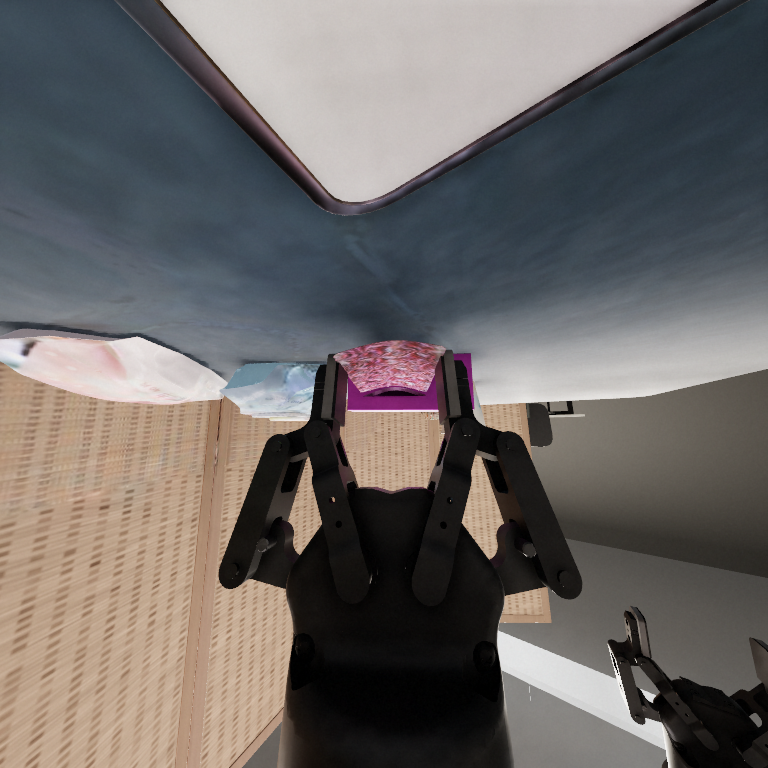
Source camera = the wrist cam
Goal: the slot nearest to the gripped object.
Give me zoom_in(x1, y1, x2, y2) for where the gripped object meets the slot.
zoom_in(340, 280, 470, 410)
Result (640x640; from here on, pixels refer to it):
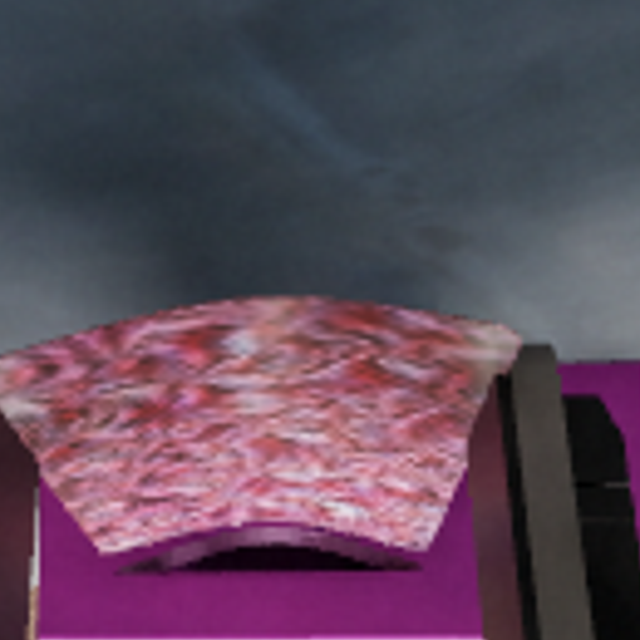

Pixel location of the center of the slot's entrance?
(267, 549)

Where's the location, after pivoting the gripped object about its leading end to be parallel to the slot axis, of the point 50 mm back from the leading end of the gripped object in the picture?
(255, 481)

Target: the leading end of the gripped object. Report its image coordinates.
(263, 536)

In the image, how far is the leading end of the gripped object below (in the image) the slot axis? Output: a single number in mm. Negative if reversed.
0.2

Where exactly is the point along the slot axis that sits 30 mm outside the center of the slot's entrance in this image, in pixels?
(264, 525)

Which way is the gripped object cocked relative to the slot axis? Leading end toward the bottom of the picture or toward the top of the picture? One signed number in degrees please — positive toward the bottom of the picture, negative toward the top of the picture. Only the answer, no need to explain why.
6

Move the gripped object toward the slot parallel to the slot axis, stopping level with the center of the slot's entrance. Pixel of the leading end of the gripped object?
(265, 550)

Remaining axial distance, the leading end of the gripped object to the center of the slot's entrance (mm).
Can't tell exactly from nearly end-on: about 1 to 24 mm. A look from the side would settle it.

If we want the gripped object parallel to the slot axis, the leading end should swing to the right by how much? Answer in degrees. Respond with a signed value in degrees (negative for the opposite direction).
0
